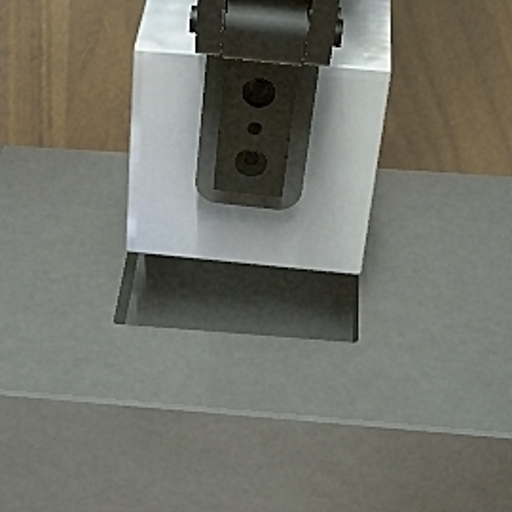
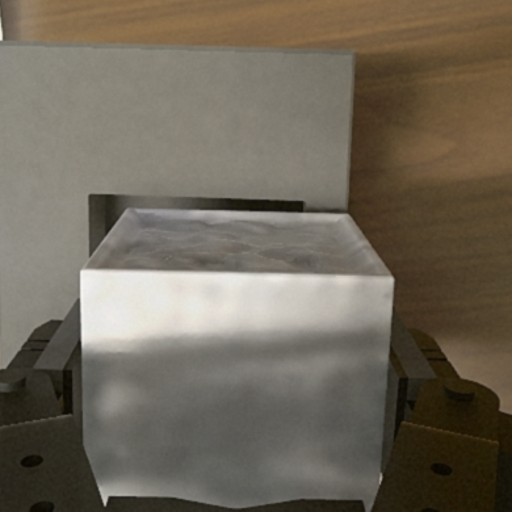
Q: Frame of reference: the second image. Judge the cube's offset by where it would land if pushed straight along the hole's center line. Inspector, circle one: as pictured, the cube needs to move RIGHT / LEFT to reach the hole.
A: Left
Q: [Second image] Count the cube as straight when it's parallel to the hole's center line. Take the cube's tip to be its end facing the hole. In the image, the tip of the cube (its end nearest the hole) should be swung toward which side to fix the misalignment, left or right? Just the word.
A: right
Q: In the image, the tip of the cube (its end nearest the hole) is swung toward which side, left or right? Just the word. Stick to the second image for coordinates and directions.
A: left
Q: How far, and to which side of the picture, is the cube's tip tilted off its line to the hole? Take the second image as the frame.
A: 4° to the left
